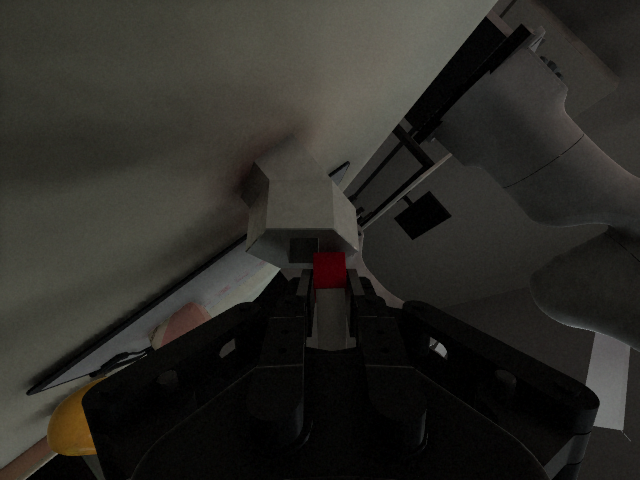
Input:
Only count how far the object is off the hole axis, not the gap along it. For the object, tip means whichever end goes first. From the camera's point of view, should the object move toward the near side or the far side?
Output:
Toward the near side.
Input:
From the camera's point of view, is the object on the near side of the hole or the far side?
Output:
The far side.
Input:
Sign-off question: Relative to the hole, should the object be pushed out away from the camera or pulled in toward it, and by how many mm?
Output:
In toward the camera, 11.8 mm
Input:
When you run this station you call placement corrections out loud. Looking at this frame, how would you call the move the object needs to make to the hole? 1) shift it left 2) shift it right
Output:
1
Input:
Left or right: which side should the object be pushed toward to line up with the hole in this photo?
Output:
left
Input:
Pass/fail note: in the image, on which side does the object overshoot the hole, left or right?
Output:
Right
